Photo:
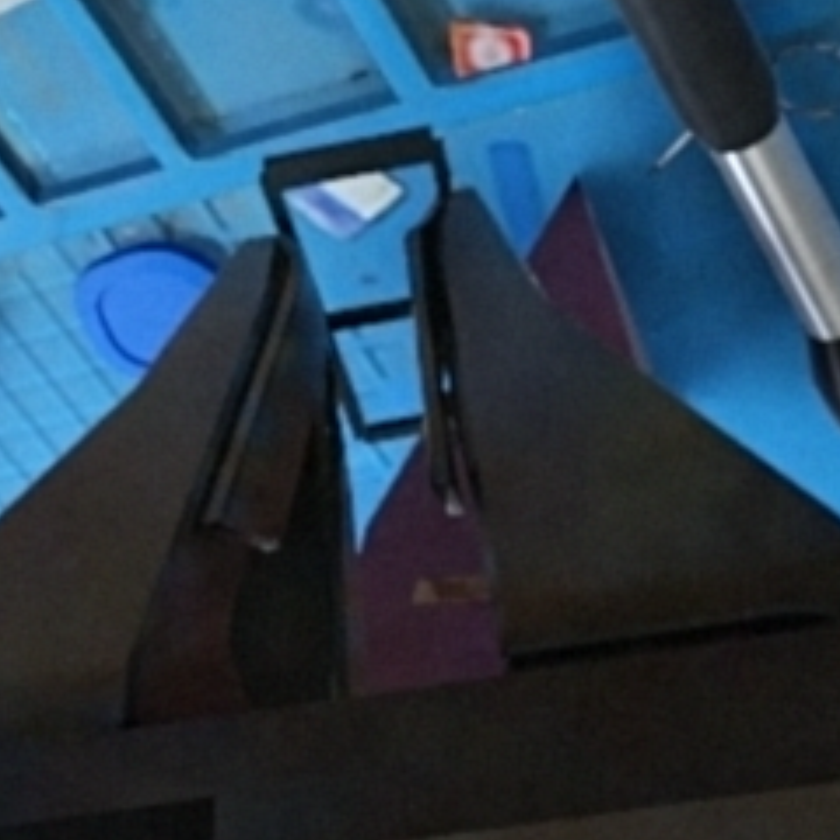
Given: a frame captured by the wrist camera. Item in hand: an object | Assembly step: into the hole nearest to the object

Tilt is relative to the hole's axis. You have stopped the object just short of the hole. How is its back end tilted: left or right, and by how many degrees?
Right, 7.2°

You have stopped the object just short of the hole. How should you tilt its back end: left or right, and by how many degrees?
Left, 7.2°

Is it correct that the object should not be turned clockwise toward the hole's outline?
No

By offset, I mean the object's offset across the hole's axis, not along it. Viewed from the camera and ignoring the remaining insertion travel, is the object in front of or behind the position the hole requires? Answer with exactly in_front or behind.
in_front

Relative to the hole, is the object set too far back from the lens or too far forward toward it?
Too far forward toward the lens, 4.6 mm.
